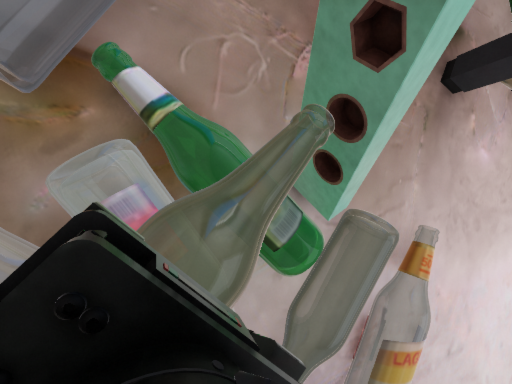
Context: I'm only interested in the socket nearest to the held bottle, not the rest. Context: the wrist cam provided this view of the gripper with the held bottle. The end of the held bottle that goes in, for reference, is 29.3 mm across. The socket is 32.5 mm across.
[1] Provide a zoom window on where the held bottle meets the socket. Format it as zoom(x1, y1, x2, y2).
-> zoom(170, 10, 420, 260)
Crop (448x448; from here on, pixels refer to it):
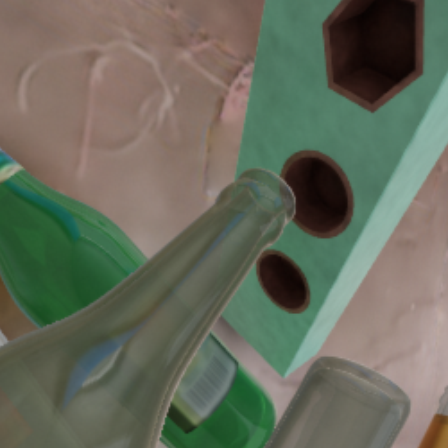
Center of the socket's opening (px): [313, 196]
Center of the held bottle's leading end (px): [269, 193]
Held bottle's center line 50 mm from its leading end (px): [190, 281]
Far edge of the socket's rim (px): [289, 208]
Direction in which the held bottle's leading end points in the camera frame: [0.65, -0.73, 0.20]
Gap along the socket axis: 18 mm
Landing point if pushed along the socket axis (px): [300, 175]
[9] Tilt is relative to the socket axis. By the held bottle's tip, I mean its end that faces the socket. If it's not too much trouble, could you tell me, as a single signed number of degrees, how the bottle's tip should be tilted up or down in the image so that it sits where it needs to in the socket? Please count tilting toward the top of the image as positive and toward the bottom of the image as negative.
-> -16°
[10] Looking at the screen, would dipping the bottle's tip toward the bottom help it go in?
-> Yes
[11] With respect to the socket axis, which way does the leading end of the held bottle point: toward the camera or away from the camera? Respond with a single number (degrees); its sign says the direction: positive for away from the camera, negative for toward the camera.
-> -4
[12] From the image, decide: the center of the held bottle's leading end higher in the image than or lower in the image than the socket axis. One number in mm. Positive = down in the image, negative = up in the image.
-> -10
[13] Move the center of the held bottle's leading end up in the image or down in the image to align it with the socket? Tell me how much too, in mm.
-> Down, 10 mm
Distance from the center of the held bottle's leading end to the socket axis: 10 mm
